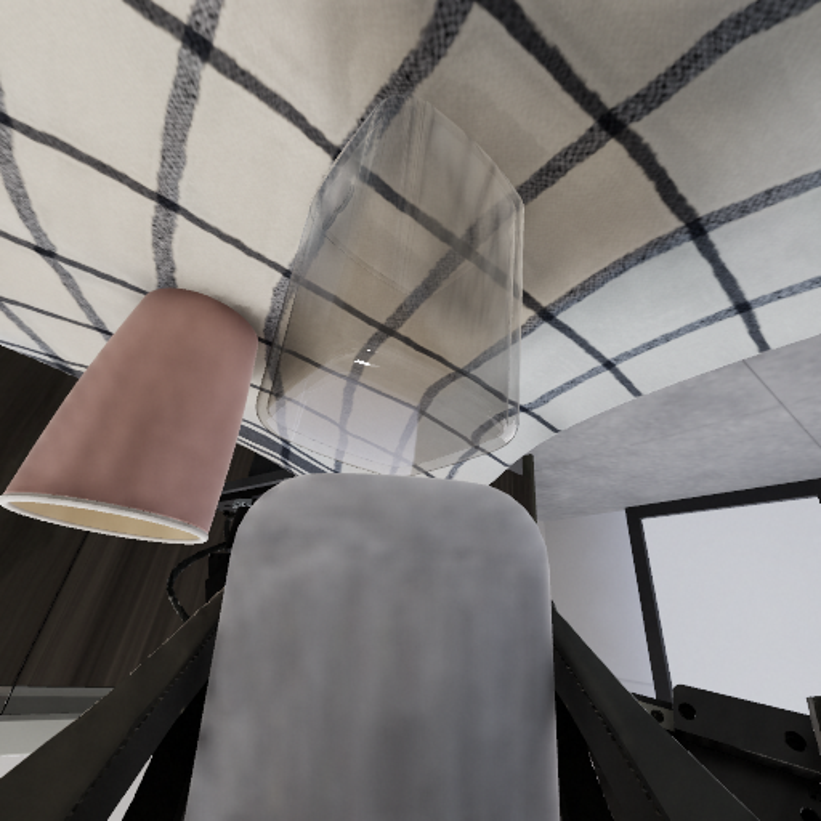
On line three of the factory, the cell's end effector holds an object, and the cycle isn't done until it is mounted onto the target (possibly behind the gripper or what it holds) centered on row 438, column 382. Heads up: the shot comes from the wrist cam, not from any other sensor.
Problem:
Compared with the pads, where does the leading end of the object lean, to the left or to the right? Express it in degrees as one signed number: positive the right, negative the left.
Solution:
1
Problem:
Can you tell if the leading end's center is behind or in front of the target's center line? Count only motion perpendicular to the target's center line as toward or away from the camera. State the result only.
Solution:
in front
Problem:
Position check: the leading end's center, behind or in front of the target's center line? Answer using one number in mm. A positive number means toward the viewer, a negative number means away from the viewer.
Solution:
5.4
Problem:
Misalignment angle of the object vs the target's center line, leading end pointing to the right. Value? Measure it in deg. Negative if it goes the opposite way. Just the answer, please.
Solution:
-4
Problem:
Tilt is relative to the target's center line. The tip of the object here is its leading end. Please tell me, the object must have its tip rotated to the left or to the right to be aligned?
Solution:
To the right.
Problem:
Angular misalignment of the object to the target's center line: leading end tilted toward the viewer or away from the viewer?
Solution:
toward
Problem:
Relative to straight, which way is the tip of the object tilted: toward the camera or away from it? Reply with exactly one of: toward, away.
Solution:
toward
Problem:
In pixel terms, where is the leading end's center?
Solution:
(397, 478)
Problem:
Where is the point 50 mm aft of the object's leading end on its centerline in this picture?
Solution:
(381, 726)
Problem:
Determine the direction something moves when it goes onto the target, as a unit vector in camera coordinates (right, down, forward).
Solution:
[0.10, -0.87, 0.48]
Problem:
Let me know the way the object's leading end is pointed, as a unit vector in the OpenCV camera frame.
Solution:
[0.06, -0.97, 0.21]
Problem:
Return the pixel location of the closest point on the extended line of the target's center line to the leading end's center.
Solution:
(375, 483)
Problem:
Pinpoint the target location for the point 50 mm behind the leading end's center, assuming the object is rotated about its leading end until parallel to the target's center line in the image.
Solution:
(363, 758)
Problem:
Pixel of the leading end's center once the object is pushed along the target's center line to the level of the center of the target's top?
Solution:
(402, 432)
